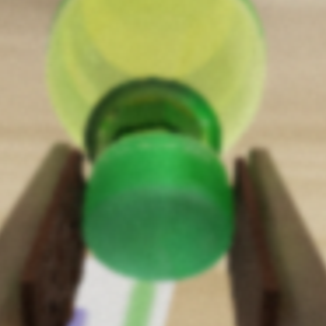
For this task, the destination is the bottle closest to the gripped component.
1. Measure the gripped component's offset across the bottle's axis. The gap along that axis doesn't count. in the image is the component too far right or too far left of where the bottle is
too far right
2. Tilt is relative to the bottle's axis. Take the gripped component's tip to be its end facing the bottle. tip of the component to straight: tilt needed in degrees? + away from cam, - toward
+13°
